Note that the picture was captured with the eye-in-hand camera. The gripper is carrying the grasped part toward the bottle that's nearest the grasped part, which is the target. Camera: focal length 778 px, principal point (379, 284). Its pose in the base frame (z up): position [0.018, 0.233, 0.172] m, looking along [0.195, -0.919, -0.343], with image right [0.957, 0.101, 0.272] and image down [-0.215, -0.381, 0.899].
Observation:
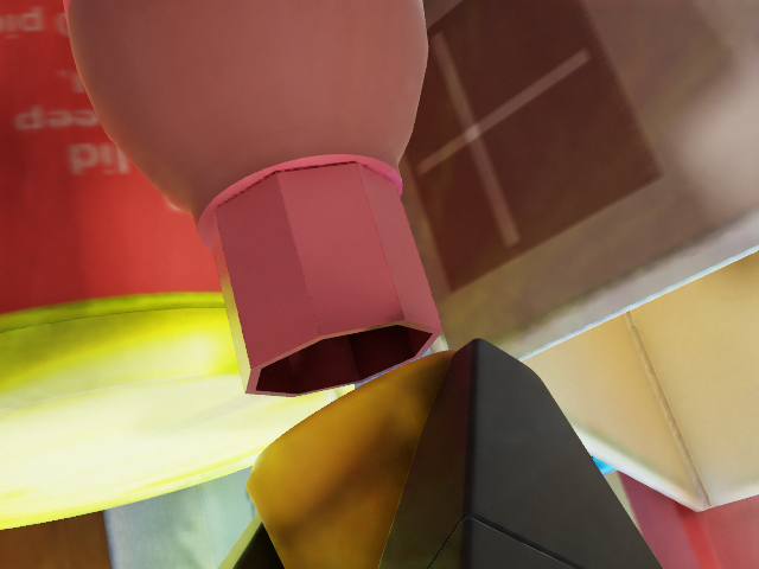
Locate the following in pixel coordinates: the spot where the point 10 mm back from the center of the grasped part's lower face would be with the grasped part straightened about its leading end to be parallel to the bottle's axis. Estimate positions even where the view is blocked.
(380, 485)

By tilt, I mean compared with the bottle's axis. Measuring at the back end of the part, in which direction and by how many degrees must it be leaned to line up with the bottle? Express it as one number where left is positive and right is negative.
+13°

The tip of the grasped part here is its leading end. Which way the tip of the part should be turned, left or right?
It should be turned to the right.

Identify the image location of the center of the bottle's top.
(343, 362)

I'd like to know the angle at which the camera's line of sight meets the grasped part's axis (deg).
81 degrees

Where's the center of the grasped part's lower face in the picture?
(359, 409)

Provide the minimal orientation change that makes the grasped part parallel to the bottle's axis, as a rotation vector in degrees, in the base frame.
[-1, -13, 0]

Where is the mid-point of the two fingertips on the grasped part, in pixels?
(399, 420)

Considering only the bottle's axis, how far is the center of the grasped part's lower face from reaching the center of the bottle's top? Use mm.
7.7 mm

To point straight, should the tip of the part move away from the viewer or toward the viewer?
away

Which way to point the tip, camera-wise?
Away from the camera.

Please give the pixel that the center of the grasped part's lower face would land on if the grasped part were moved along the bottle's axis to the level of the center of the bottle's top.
(344, 354)

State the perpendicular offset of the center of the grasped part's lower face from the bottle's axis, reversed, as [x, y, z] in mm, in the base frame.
[0.2, -3.7, 0.0]

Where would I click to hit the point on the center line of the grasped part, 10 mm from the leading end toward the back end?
(396, 479)

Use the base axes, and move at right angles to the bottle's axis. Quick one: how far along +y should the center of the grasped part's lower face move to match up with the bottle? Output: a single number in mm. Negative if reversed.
-3.7

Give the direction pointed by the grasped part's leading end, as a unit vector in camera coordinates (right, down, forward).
[-0.48, -0.83, 0.28]

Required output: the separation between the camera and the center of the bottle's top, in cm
10.8 cm

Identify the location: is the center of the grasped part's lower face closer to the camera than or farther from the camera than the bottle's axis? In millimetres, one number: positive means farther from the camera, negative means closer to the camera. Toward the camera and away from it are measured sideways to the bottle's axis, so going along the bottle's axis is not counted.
-3.6

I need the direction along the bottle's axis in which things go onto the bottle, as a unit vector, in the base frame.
[0.00, 0.00, -1.00]
